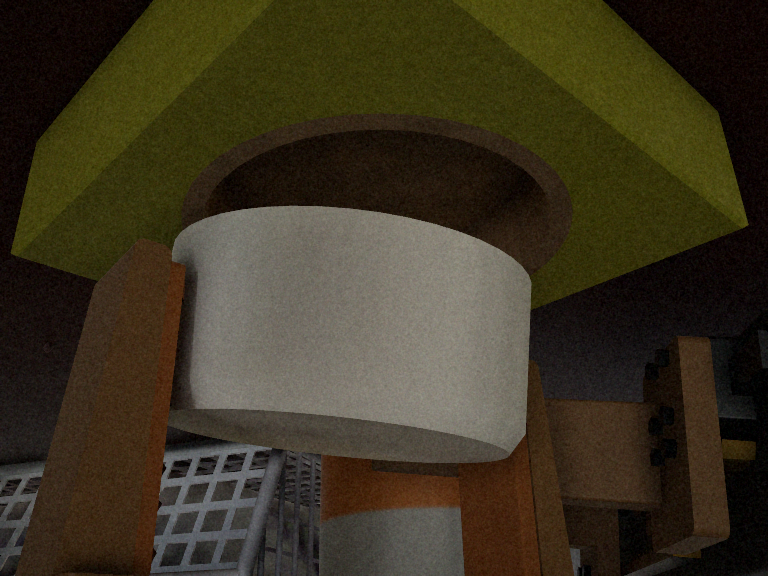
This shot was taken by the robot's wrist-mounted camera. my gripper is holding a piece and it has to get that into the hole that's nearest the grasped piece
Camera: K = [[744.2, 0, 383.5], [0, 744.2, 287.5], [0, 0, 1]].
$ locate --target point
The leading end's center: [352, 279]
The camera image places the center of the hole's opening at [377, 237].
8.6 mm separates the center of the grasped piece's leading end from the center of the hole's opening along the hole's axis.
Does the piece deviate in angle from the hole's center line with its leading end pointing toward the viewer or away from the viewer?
Toward
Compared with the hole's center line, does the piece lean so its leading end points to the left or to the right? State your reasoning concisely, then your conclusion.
Leading end at [352, 279]
20 mm back along its center line: [336, 416]
If it were straight, that would be at [352, 412]
The difference has a component of 16.5 px to the left
At about 7.35 px/mm, that's 16.5 / 7.35 = 2.2 mm
Its back end leans asin(2.2 / 20) = 6° that way, so its leading end points to the right
Final answer: Right
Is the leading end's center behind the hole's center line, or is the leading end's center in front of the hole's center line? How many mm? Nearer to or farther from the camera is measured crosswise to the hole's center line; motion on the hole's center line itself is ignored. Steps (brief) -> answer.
Leading end at [352, 279], hole at [377, 237]
Gap along the axis ≈ 8.6 mm
Pushed straight in, it lands at [352, 229]
Its miss has a component of 8.7 px toward the viewer
Scale that way ≈ 3.32 px/mm
Offset = 8.7 / 3.32 = 2.6 mm
Final answer: In front, 2.6 mm
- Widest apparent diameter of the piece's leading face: 360 px
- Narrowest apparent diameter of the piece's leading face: 115 px
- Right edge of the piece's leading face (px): [527, 297]
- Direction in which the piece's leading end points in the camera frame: [0.10, -0.95, 0.31]
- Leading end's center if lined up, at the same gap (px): [378, 287]
